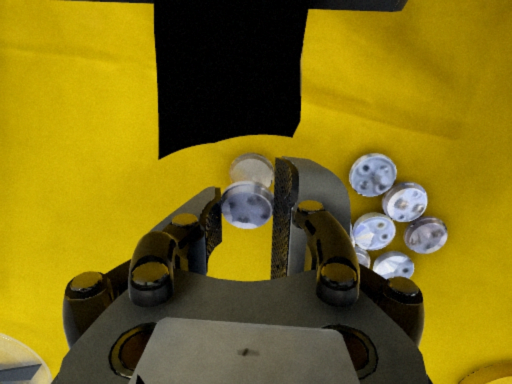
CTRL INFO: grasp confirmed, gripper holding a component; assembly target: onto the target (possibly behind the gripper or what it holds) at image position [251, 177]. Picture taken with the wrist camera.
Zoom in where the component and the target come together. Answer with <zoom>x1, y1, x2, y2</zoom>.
<zoom>170, 110, 300, 240</zoom>
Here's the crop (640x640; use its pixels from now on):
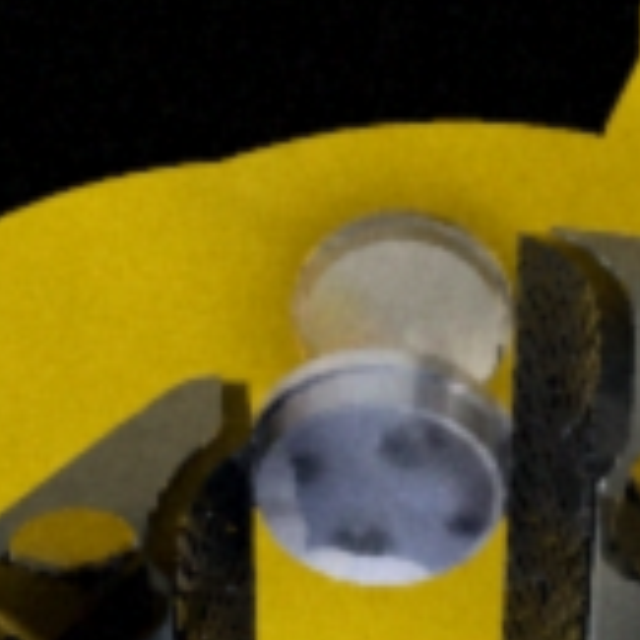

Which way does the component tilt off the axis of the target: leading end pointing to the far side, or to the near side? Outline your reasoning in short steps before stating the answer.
Leading end at (382, 451)
10 mm back along its center line: (378, 523)
If it were straight, that would be at (379, 505)
The difference has a component of 19.4 px to the far side
At about 9.45 px/mm, that's 19.4 / 9.45 = 2.1 mm
Its back end leans asin(2.1 / 10) = 12° that way, so its leading end points to the near side
Answer: near side

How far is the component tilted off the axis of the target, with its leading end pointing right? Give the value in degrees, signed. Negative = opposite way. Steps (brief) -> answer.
Leading end at (382, 451)
10 mm back along its center line: (378, 523)
If it were straight, that would be at (379, 505)
The difference has a component of 0.7 px left
At about 11.06 px/mm, that's 0.7 / 11.06 = 0.1 mm
Its back end leans asin(0.1 / 10) = 1° that way, so its leading end points right
Answer: 1

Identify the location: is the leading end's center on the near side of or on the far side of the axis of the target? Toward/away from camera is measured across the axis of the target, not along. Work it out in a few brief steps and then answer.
Leading end at (382, 451), target at (401, 333)
Gap along the axis ≈ 36.1 mm
Pushed straight on, it lands at (390, 295)
Its miss has a component of 37.3 px to the near side
Scale that way ≈ 7.97 px/mm
Offset = 37.3 / 7.97 = 4.7 mm
Answer: near side
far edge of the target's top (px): (397, 422)
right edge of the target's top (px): (503, 337)
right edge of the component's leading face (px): (518, 457)
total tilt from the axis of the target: 12°
